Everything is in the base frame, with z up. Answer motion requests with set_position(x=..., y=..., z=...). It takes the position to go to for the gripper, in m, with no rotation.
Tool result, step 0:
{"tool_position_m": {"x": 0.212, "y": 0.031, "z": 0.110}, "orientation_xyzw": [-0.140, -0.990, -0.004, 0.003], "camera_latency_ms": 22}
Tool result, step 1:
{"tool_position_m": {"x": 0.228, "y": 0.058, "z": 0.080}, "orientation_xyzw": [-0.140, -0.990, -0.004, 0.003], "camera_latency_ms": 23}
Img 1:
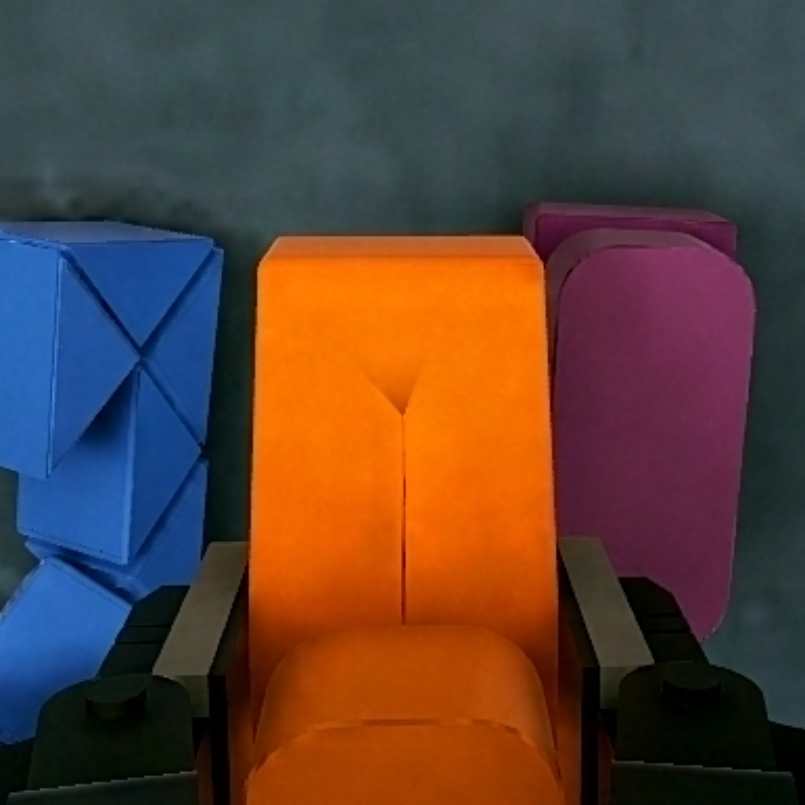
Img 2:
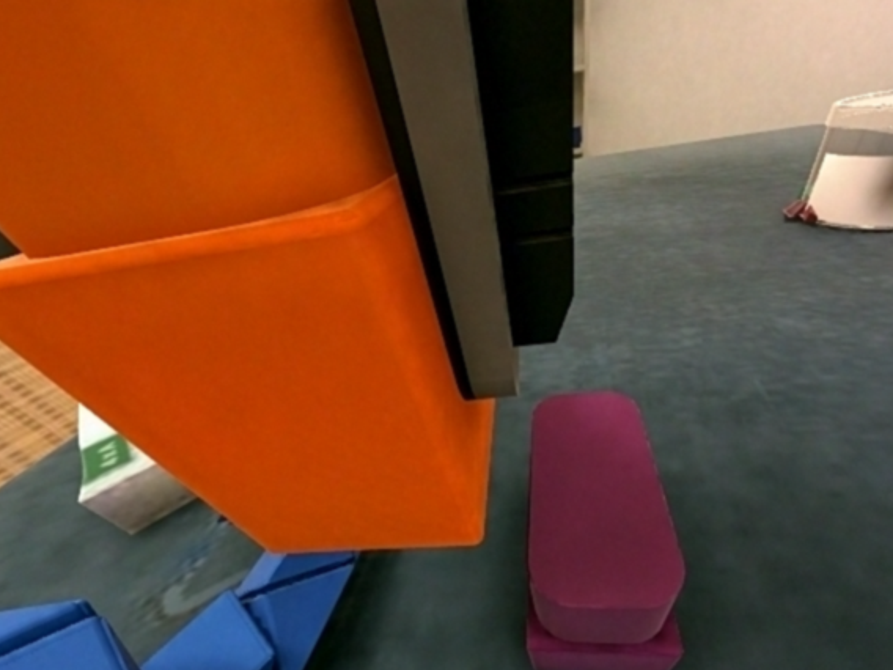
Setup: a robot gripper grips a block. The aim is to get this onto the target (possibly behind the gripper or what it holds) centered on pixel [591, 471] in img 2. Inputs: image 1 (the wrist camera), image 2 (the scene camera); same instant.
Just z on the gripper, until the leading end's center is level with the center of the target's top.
set_position(x=0.228, y=0.058, z=0.060)
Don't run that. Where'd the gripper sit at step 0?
{"x": 0.212, "y": 0.031, "z": 0.110}
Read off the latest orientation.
[-0.140, -0.990, -0.004, 0.003]
